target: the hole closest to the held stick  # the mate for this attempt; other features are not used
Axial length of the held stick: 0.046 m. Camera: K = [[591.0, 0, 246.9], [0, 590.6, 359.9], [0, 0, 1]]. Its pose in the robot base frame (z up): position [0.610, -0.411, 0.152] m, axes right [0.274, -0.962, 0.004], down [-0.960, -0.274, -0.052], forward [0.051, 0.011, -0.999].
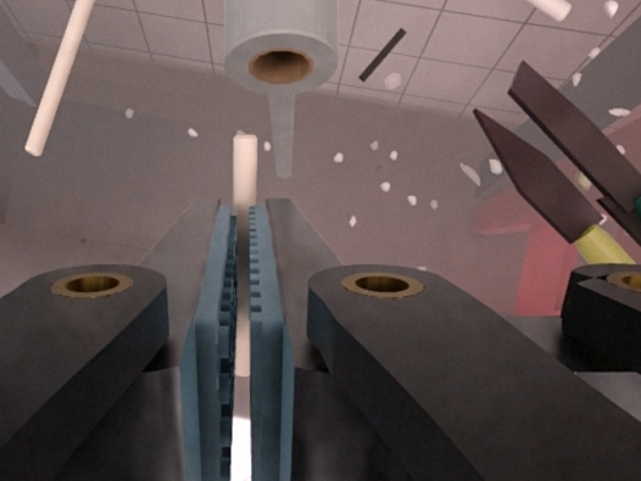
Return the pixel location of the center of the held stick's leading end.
(245, 134)
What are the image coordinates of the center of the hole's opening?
(280, 67)
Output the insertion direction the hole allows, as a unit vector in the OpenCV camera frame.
[0.01, -1.00, 0.05]
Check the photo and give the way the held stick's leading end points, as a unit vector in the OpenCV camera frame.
[0.01, -0.92, -0.40]
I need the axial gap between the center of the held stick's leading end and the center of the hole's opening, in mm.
11 mm
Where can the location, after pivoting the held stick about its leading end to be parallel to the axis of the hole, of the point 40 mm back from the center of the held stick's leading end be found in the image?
(243, 363)
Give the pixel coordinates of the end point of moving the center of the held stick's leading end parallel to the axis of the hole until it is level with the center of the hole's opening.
(245, 73)
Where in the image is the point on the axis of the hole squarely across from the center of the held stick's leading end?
(280, 129)
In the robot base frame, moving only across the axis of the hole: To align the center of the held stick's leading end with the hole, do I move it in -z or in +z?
+z
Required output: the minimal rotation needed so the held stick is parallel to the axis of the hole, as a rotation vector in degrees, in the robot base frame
[-7, 26, 0]
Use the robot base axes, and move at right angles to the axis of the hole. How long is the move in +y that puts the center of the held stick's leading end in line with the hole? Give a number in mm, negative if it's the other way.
-6
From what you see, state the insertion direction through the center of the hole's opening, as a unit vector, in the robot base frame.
[0.96, 0.27, 0.00]
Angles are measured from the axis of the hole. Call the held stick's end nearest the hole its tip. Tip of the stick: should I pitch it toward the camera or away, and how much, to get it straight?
Away, 27°
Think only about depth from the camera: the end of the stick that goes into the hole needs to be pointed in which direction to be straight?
Away from the camera
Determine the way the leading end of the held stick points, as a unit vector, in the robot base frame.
[0.86, 0.23, 0.45]
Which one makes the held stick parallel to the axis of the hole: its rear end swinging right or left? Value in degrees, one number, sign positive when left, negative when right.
-1
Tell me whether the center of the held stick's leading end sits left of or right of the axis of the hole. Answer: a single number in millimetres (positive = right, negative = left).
-6
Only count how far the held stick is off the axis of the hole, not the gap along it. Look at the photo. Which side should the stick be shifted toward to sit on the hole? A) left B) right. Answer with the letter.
B
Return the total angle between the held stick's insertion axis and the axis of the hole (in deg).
27 degrees
